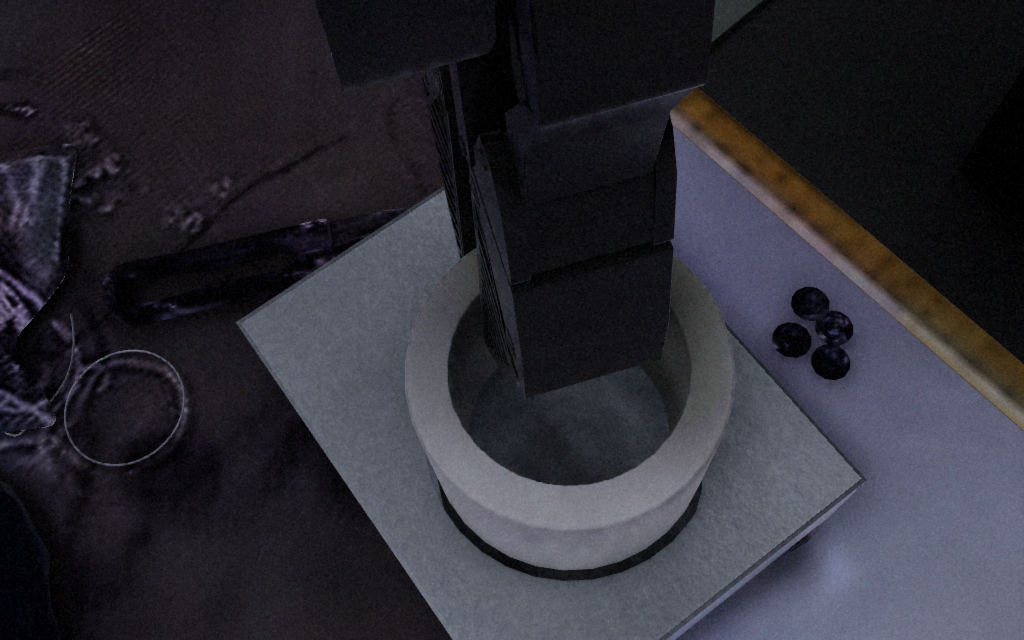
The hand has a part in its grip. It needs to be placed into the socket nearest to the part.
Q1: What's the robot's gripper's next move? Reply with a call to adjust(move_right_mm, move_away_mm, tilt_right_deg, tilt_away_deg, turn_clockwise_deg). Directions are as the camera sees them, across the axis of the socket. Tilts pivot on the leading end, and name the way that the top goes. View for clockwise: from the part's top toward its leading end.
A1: adjust(0.1, -0.2, 0, 1, 0)
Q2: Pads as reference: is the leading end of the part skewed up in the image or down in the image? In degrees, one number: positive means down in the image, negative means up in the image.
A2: 0
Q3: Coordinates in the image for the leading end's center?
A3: (568, 431)
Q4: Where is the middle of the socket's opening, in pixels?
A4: (569, 433)
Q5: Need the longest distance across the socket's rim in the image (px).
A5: 291 px
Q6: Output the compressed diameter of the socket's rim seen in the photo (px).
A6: 278 px
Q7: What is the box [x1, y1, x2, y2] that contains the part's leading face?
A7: [432, 305, 706, 570]
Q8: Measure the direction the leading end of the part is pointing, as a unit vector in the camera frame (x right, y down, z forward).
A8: [0.05, 0.38, 0.92]
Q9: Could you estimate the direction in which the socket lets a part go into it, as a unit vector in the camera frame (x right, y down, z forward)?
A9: [0.05, 0.39, 0.92]
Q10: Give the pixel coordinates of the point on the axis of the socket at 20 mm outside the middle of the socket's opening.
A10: (568, 406)
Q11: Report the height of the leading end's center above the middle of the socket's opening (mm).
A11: 0.9 mm
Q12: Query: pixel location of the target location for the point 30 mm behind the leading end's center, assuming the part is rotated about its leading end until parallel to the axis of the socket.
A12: (568, 389)
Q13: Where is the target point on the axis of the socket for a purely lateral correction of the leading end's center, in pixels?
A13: (569, 432)
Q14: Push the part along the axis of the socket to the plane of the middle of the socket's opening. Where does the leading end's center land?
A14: (568, 432)
